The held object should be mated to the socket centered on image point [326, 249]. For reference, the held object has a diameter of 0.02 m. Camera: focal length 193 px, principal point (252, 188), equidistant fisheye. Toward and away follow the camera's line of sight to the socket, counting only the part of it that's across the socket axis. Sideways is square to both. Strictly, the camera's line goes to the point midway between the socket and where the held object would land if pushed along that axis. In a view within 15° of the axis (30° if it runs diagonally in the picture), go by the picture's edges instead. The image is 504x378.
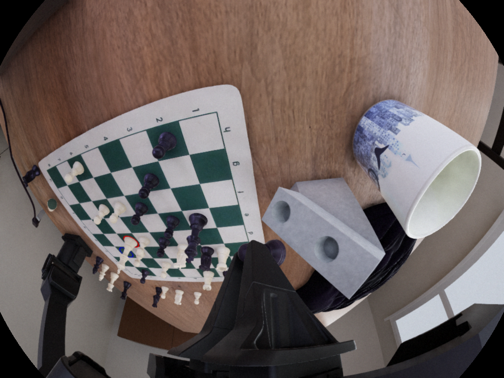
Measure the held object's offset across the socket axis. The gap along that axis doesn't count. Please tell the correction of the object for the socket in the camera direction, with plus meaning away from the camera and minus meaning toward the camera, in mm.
-25 mm
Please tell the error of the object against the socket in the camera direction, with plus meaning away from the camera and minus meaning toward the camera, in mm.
+25 mm
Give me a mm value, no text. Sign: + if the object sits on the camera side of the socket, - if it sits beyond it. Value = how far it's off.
-25
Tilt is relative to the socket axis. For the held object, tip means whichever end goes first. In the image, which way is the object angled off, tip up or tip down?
Tip down
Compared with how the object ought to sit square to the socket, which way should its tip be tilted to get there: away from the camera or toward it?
Away from the camera
